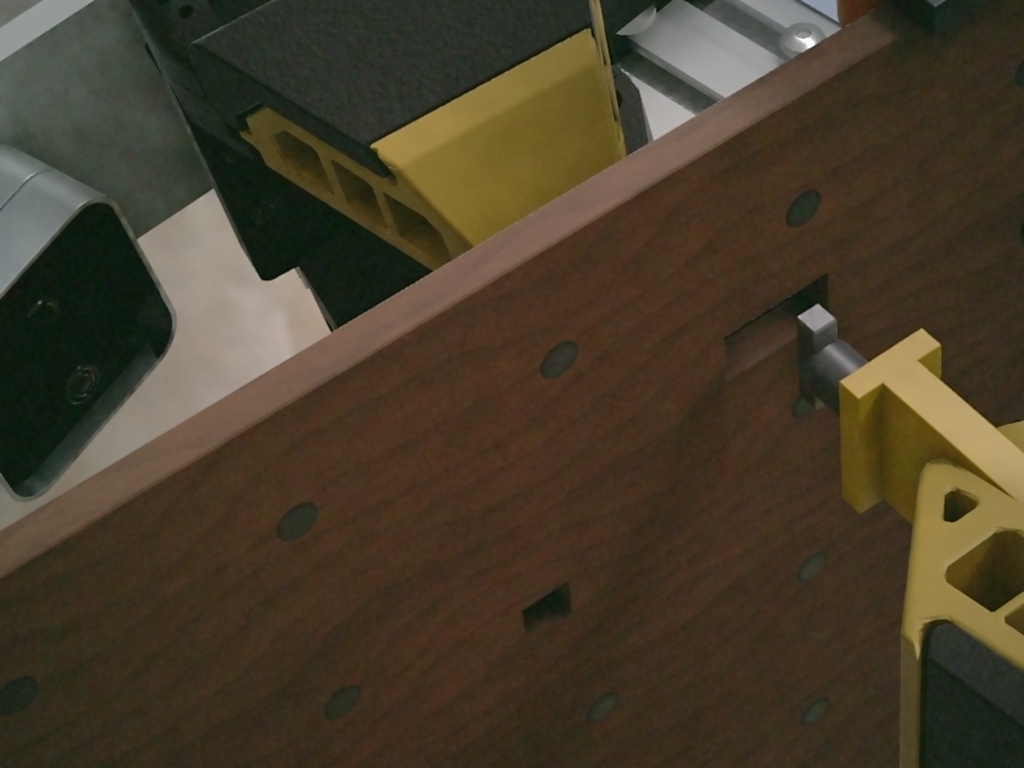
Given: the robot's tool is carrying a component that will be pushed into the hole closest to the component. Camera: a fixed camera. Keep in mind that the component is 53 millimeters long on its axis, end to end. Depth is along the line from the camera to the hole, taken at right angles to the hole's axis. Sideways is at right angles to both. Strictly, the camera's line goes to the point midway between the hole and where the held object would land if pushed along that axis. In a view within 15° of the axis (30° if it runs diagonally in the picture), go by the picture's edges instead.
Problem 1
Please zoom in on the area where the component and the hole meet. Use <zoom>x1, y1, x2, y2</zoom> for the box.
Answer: <zoom>670, 220, 970, 520</zoom>
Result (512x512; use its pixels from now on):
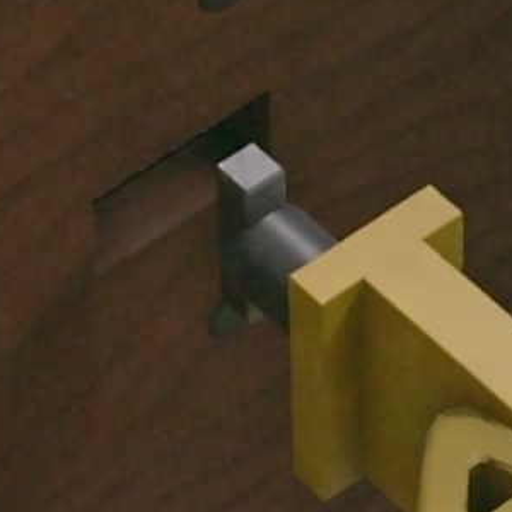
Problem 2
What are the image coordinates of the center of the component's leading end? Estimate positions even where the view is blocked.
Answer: (235, 219)
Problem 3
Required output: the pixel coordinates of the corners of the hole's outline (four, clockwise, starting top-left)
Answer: (92, 201), (268, 90), (269, 163), (96, 273)
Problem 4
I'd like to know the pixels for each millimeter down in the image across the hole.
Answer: 12.6
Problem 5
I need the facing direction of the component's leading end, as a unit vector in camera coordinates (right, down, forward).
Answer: [-0.58, -0.58, 0.57]
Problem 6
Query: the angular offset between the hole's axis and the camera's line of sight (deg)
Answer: 59
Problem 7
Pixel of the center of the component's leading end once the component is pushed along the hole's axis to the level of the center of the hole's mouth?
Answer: (174, 164)
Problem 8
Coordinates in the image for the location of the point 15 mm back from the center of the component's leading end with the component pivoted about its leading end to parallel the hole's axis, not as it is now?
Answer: (361, 333)
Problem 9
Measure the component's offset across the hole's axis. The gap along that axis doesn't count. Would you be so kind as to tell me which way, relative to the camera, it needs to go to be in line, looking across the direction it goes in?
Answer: Away from the camera
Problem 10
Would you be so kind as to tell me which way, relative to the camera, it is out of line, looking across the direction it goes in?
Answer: Toward the camera
